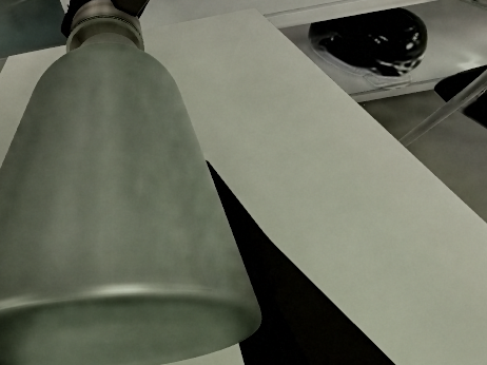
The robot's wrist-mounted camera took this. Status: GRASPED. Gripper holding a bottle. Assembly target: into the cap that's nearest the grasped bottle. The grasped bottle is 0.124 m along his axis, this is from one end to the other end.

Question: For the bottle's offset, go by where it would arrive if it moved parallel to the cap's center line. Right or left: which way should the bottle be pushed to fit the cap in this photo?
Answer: It should be pushed to the left.
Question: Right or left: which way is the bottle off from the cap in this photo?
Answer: It's off to the right.
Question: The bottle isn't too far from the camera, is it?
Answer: Yes, it is.
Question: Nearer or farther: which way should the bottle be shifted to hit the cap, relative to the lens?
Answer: Nearer
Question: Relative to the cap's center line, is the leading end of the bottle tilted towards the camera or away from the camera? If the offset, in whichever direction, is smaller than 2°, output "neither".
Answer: Away
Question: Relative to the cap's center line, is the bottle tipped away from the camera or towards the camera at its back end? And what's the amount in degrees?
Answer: Towards, 6.9°
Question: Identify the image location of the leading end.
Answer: [109, 62]
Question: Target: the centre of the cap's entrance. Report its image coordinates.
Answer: [105, 52]
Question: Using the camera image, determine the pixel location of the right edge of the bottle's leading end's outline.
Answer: [141, 63]
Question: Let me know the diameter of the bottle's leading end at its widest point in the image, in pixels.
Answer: 65 px
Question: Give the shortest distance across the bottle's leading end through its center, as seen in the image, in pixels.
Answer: 55 px
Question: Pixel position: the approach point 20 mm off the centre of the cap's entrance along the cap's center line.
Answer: [104, 72]
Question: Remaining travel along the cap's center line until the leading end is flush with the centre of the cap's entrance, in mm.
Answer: 6.8 mm
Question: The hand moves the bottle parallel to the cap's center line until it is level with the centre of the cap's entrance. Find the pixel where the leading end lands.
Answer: [109, 56]
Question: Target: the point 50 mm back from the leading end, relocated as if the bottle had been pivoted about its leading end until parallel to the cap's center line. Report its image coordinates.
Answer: [107, 125]
